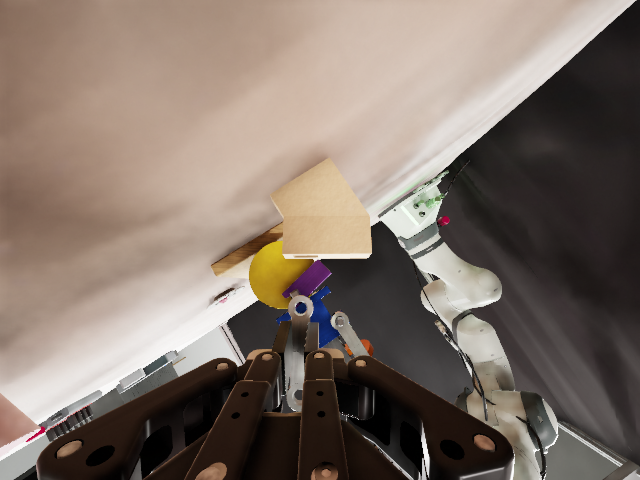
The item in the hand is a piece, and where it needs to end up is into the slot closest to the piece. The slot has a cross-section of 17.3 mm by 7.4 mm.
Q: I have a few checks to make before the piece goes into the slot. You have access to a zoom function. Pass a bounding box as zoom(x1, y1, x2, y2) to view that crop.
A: zoom(200, 210, 400, 410)
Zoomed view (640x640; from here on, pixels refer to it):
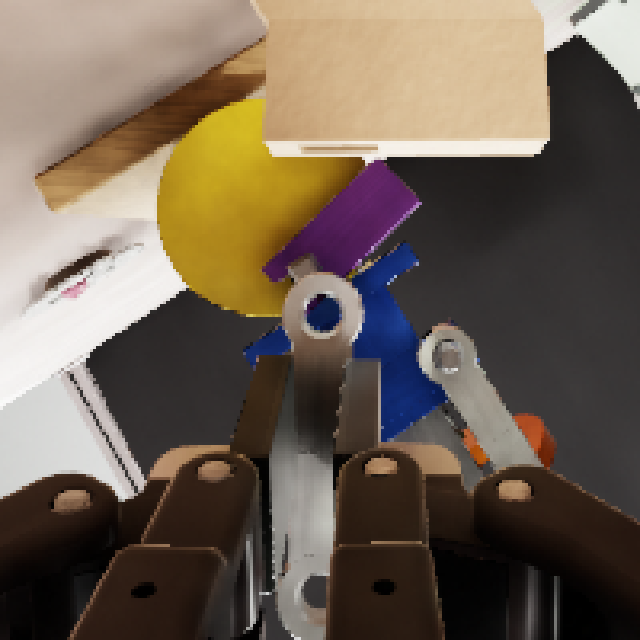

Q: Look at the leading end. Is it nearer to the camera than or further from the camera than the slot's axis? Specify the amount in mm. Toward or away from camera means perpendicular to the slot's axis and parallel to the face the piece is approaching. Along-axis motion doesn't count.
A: Unclear from this view: probably between 10.0 mm nearer and 3.0 mm further. A closer look or another angle would help.

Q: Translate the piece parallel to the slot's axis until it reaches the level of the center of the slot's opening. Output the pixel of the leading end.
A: [325, 144]

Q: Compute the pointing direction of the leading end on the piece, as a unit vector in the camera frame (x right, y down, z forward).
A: [0.00, -0.98, 0.18]

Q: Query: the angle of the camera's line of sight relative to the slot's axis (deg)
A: 77.4°

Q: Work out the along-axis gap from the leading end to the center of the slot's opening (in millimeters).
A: 26.7 mm

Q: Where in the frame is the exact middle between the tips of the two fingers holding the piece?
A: [321, 411]

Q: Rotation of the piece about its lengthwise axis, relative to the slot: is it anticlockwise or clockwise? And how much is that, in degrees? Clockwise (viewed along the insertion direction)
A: Clockwise, 0.7°

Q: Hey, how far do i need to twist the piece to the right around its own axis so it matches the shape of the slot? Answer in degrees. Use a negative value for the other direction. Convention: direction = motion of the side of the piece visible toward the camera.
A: -0.7

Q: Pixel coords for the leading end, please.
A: [323, 272]

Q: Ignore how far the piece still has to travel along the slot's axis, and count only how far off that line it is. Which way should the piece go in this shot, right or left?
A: It should go right.

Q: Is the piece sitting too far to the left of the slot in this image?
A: Yes

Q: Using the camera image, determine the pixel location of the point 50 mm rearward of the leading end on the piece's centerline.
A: [320, 538]

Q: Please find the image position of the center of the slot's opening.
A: [338, 148]

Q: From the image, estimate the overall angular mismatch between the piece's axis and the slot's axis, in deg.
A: 5.9°
